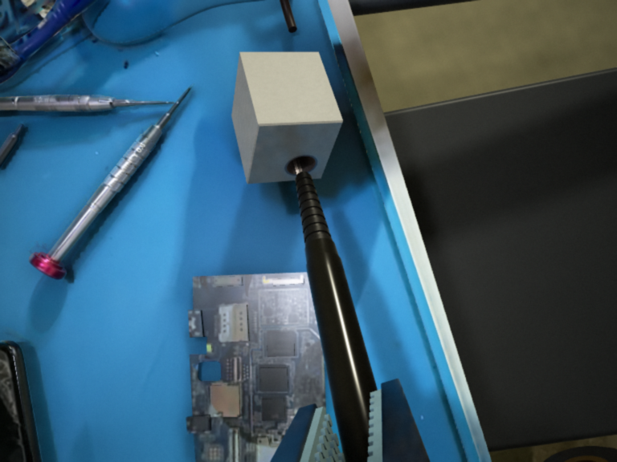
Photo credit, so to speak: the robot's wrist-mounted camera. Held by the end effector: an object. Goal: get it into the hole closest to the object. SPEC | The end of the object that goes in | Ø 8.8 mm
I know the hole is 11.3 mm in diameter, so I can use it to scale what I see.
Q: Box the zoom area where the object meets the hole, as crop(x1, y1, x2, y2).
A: crop(240, 140, 340, 240)
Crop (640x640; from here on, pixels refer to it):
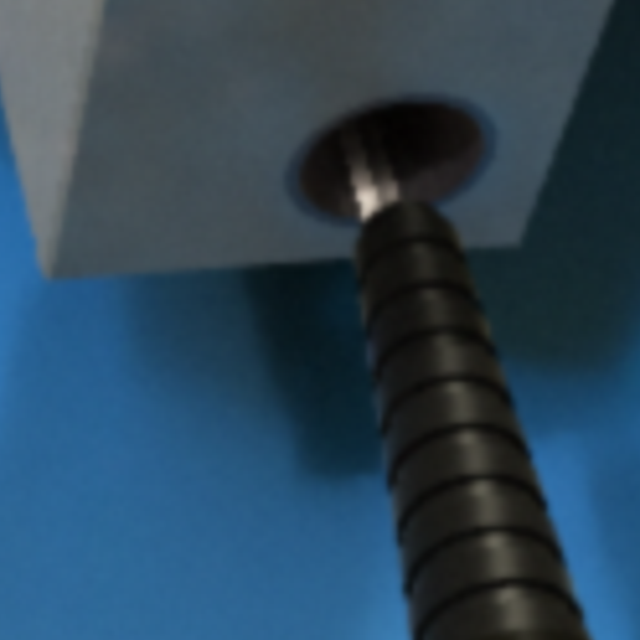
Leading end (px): (402, 229)
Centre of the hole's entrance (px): (392, 161)
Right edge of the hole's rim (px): (483, 134)
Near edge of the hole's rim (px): (376, 107)
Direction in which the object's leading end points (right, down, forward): [-0.17, -0.75, 0.64]
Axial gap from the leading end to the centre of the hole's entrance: 3.1 mm
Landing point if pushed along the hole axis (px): (389, 188)
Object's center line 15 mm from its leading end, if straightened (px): (462, 439)
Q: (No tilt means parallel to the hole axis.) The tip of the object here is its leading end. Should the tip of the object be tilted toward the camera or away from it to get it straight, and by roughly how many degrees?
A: Toward the camera, 12°
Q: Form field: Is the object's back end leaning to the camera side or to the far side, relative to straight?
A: The back end leans 12° to the camera side.
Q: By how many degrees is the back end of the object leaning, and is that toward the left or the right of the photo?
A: 2°, toward the left.
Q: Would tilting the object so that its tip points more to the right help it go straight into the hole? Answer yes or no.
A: no
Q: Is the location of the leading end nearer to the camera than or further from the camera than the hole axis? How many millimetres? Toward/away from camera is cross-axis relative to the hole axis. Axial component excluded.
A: 2.6 mm further
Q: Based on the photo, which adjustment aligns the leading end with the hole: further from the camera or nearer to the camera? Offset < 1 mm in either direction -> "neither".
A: Nearer
